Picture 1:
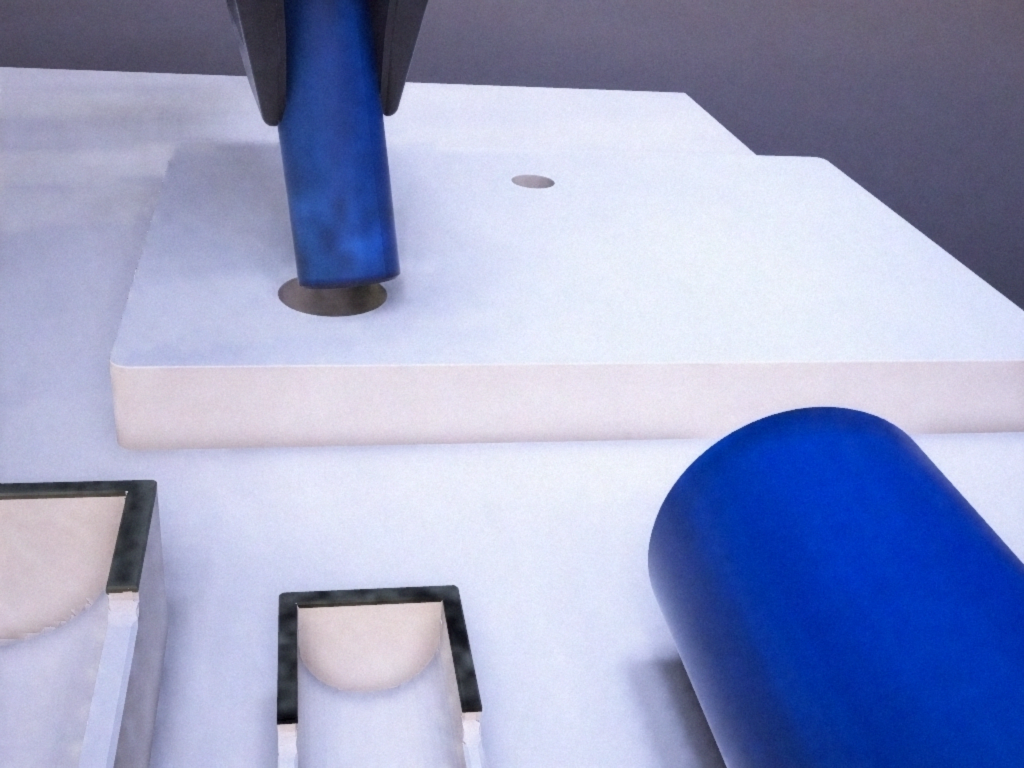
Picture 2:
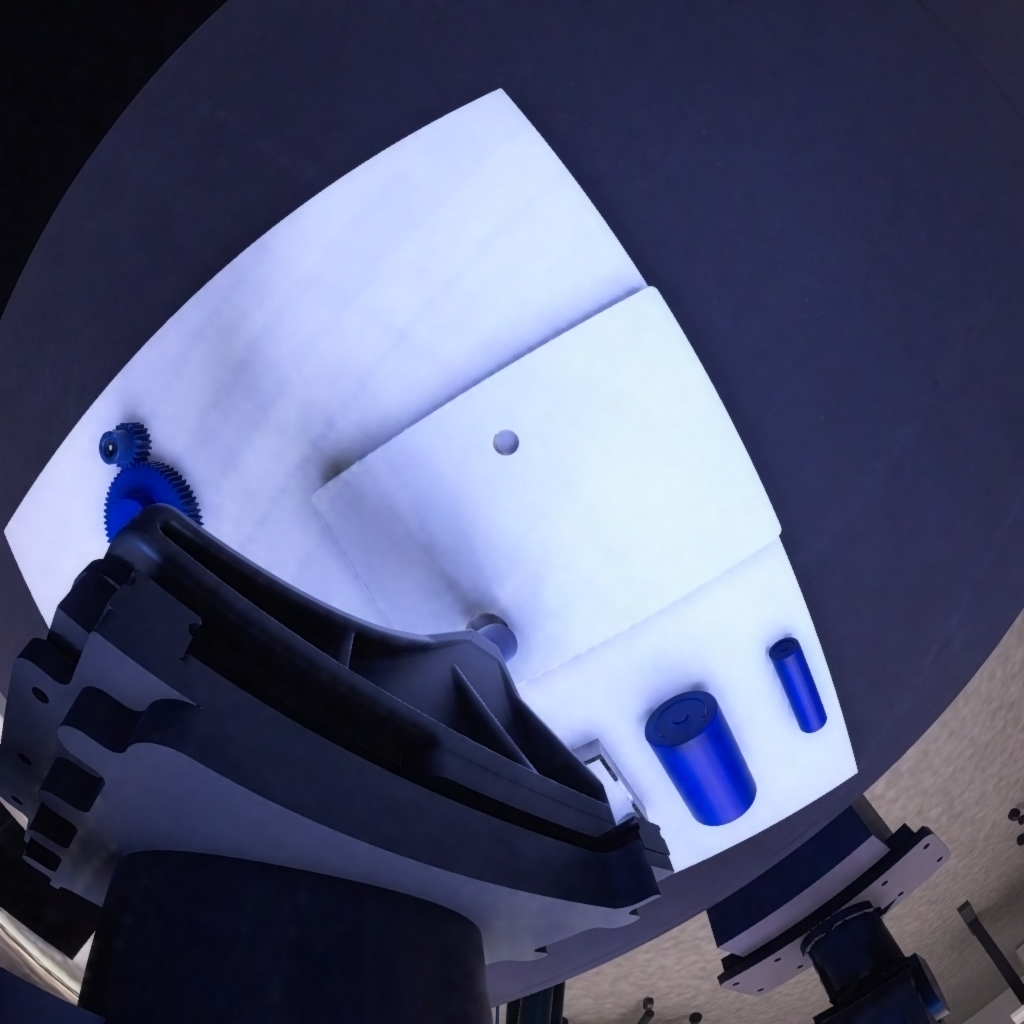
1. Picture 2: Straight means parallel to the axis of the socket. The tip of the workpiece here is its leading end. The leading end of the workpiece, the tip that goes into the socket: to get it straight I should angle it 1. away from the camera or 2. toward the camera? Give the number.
2
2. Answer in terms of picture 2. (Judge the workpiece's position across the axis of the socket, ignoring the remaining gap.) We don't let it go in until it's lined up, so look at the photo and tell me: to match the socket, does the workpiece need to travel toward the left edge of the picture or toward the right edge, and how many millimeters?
Toward the left edge, 4.6 mm
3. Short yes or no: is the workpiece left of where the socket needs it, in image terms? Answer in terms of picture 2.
No
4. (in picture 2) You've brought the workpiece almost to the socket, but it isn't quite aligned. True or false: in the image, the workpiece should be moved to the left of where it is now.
True
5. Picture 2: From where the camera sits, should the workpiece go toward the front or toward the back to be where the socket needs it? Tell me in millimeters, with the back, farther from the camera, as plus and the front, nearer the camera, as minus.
-1.3 mm
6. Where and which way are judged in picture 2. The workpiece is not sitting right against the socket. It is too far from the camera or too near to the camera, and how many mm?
Too far from the camera, by 1.3 mm.
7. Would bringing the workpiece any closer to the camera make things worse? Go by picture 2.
No
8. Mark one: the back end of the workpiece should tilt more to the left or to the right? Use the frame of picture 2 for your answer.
right
